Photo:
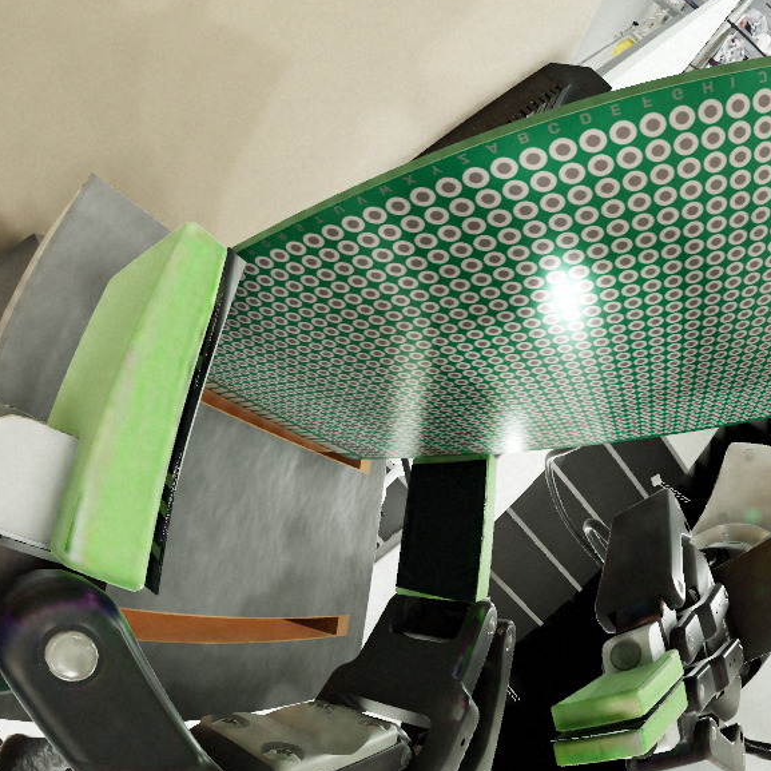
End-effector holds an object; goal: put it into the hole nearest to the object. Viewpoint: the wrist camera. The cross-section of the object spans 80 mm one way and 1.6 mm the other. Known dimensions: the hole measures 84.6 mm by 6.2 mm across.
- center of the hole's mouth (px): (265, 417)
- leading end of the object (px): (250, 408)
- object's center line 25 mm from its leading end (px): (330, 399)
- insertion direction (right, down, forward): [-0.81, 0.16, 0.57]
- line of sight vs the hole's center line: 43°
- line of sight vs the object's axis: 39°
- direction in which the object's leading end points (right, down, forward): [-0.79, 0.17, 0.59]
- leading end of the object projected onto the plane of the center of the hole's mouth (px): (246, 408)

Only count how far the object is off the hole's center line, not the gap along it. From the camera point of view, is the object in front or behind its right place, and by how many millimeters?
In front, 6.0 mm

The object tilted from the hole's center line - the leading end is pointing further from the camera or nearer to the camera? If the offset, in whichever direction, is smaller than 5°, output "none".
none

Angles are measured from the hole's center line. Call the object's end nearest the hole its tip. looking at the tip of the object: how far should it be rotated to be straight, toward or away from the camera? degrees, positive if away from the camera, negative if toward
-2°

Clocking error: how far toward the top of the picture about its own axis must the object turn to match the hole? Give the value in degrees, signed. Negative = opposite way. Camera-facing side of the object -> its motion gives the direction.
-2

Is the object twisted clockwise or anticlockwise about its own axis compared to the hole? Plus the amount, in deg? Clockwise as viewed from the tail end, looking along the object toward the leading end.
2° clockwise
